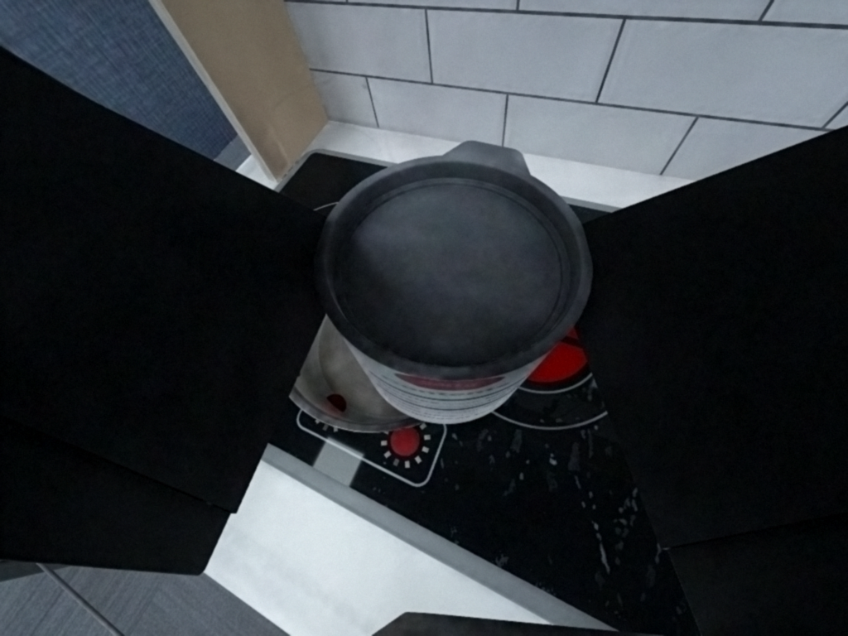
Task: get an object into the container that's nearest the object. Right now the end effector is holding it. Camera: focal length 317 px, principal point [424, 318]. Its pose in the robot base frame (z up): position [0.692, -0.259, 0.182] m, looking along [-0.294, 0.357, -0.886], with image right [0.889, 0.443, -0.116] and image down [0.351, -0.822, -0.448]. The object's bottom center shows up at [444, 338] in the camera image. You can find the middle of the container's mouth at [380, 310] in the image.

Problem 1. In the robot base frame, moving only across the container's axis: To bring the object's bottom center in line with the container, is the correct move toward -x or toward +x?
-x
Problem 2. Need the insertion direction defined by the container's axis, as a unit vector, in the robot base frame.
[0.00, 0.00, -1.00]
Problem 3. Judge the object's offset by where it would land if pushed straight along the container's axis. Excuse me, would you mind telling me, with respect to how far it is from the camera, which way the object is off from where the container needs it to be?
Too near the camera
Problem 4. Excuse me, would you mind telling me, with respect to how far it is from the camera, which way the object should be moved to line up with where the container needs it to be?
Farther from the camera
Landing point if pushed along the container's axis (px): [444, 340]
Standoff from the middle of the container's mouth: 2.8 mm
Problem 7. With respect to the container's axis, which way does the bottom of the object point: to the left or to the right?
Left
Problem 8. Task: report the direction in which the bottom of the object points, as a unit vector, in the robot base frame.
[-0.08, -0.04, -1.00]
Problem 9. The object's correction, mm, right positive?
-20.5 mm
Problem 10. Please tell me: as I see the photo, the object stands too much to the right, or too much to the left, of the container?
Too much to the right
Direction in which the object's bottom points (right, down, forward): [0.03, 0.45, 0.89]
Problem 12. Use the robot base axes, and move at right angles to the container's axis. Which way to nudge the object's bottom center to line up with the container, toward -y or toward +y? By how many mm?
+y, 1.9 mm
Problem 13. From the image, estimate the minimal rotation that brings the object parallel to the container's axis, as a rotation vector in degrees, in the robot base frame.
[2, -4, 0]
